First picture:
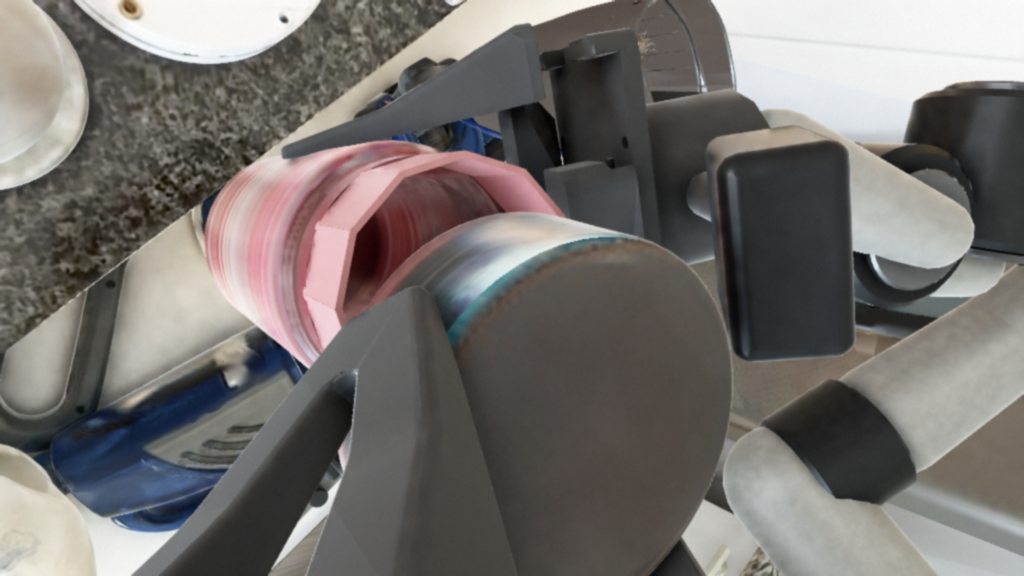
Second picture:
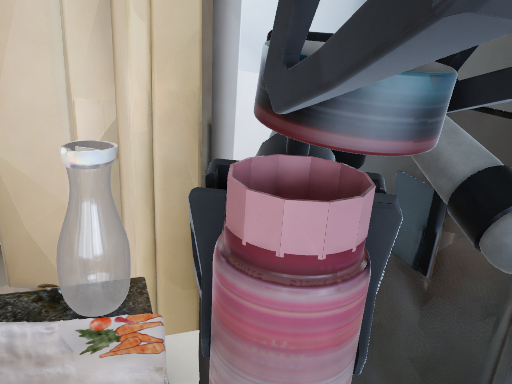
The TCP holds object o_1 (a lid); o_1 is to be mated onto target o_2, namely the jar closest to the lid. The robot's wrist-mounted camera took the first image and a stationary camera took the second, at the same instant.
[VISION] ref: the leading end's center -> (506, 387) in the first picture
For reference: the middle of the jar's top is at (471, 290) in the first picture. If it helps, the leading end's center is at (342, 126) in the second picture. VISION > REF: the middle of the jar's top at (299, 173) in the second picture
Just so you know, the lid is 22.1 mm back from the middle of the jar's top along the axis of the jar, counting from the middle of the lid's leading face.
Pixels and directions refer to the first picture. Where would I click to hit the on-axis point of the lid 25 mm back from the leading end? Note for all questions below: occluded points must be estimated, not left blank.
(589, 445)
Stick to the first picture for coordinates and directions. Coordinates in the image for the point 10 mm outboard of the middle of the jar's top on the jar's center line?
(496, 297)
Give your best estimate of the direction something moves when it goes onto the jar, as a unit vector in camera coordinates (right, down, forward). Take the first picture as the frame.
[-0.55, -0.14, 0.82]
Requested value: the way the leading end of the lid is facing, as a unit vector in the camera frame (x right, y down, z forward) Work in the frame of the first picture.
[-0.50, -0.22, 0.84]
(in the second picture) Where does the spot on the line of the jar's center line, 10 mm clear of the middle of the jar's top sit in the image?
(302, 149)
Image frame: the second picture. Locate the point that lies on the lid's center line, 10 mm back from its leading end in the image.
(348, 98)
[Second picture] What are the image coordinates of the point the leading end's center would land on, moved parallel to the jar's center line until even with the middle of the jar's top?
(334, 183)
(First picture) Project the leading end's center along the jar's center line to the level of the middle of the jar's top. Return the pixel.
(449, 360)
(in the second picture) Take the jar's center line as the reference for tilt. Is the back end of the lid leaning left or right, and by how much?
Right, 3.9°
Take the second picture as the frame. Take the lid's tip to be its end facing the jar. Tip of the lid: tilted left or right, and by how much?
Left by 3.9°
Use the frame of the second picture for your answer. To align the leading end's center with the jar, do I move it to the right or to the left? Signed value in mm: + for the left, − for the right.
13
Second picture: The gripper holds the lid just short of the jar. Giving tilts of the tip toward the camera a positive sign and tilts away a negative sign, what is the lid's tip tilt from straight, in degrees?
-3.7°
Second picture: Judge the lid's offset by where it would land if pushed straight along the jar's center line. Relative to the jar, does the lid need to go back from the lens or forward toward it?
Back from the lens, 7 mm.
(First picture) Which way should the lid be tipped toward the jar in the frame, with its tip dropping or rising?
dropping
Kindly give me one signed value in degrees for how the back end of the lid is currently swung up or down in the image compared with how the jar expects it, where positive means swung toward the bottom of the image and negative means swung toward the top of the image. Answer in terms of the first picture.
+5.3°
